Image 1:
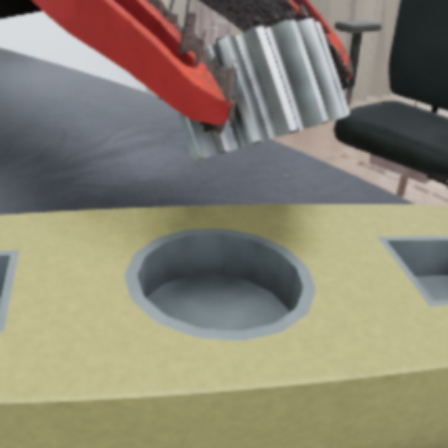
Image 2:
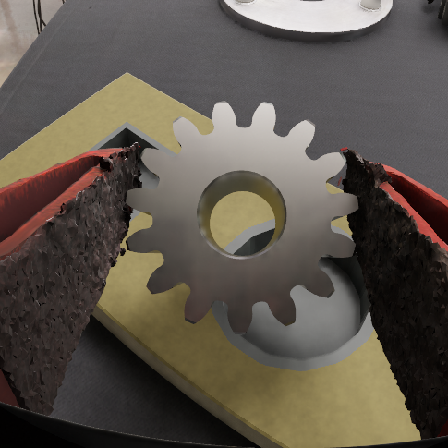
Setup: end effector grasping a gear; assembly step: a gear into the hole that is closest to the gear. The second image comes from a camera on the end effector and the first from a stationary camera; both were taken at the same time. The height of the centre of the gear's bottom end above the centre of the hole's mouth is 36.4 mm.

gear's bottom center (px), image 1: [271, 136]
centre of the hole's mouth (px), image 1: [220, 276]
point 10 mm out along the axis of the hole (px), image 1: [224, 245]
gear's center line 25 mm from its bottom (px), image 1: [241, 45]
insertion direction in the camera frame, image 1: [-0.01, 0.80, 0.61]
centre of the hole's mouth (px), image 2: [297, 287]
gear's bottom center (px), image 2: [242, 223]
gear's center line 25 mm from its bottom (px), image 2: [241, 214]
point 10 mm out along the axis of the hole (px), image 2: [301, 273]
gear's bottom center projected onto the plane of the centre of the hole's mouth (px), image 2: [242, 289]
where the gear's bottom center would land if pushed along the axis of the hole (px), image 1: [257, 254]
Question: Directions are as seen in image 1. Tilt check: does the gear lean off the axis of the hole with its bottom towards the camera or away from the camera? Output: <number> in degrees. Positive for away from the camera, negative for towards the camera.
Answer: -19
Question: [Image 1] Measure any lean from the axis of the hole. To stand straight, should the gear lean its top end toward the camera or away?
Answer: toward
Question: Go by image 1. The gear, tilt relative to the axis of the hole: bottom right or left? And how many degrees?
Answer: right, 23 degrees
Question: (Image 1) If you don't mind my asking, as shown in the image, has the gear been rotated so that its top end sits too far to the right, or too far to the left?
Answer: Its top end sits 23° too far to the left.
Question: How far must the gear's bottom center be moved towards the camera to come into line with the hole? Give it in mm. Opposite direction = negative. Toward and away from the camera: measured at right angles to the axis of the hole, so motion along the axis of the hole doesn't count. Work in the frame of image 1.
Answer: 13
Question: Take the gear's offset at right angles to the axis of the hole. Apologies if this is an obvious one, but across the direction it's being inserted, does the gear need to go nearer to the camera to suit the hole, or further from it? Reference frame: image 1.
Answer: nearer
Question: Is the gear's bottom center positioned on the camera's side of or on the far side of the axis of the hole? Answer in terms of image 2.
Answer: camera's side
